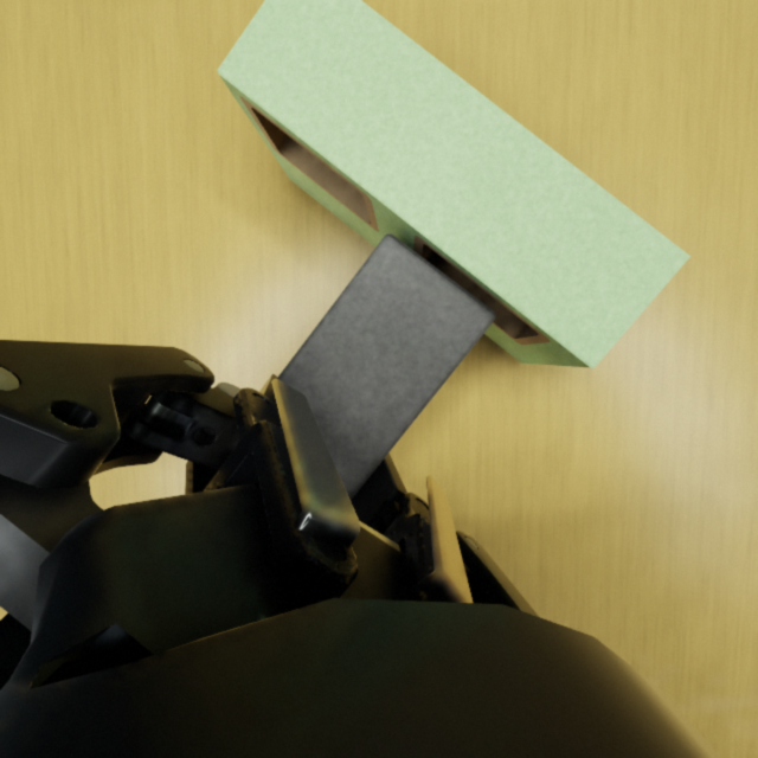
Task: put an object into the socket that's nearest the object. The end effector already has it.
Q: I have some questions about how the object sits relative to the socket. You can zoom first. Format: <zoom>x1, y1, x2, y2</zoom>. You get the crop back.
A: <zoom>280, 110, 610, 440</zoom>
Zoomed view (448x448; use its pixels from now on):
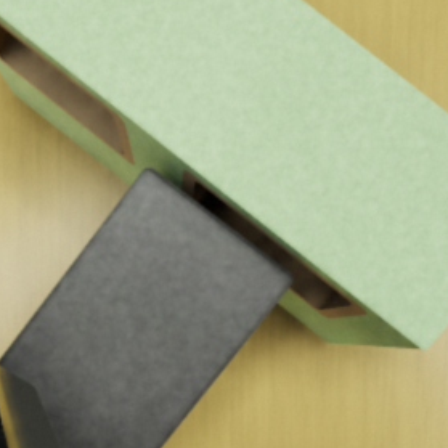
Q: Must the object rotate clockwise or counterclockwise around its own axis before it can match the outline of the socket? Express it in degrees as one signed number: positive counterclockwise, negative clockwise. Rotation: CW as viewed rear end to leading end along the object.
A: 0.0
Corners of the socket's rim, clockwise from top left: (195, 179), (354, 304), (318, 310), (191, 209)
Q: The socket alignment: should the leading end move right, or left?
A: Right
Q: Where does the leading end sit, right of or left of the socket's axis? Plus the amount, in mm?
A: 14 mm left
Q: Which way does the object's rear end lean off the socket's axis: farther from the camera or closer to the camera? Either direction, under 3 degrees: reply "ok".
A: ok
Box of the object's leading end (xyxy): [147, 161, 298, 287]
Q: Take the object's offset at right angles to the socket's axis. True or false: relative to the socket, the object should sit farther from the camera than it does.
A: False
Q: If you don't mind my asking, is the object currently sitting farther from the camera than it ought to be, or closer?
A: farther
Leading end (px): (217, 230)
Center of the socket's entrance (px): (263, 251)
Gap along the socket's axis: 2 mm
